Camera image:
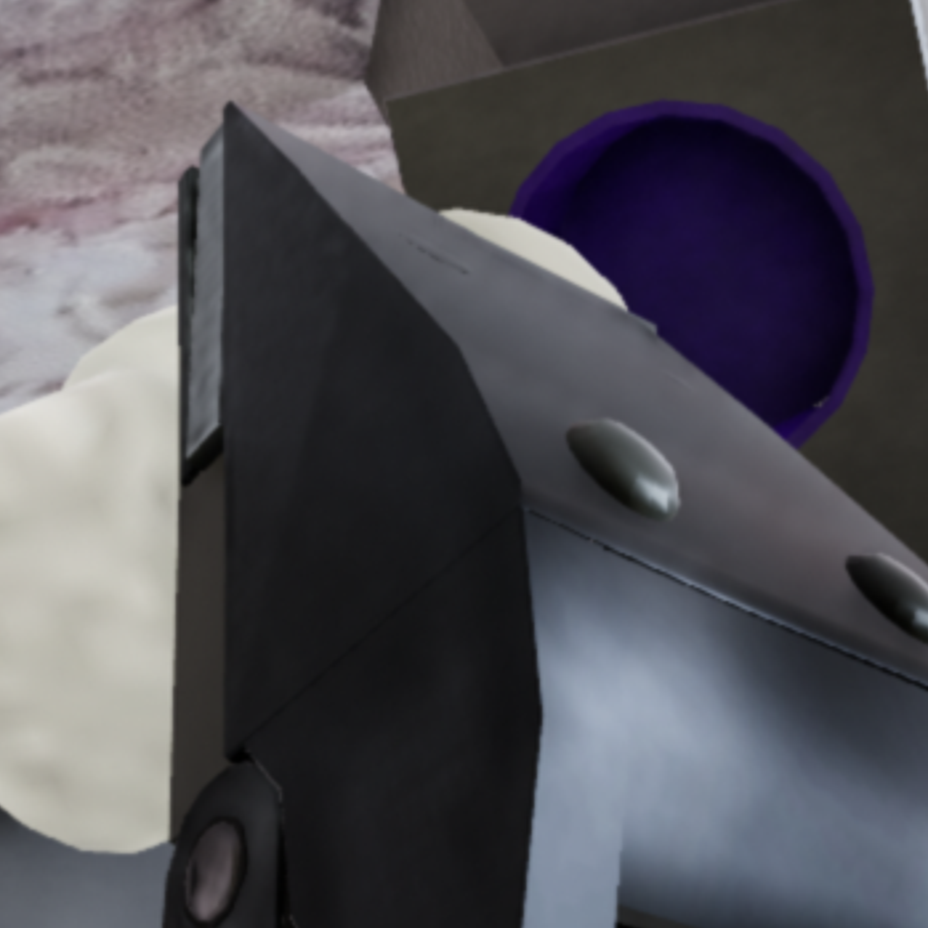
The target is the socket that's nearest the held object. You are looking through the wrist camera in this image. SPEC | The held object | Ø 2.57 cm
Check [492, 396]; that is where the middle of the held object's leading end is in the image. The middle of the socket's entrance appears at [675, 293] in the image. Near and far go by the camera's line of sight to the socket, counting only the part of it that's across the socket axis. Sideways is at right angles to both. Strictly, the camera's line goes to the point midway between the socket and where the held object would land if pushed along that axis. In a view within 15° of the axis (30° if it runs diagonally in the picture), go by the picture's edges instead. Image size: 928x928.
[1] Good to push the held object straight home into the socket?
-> Not yet. Swing the held object's rear end 11 degrees nearer to the camera, pivoting on its leading end. Move the held object 4 mm nearer to the camera. Then push it straight in.
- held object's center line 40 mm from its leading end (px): [90, 621]
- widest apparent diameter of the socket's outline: 359 px
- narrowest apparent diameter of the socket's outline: 342 px
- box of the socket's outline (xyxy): [508, 116, 856, 467]
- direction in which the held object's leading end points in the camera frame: [0.56, -0.23, 0.79]
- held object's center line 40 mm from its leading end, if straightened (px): [196, 563]
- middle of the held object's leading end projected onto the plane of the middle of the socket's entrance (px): [638, 314]
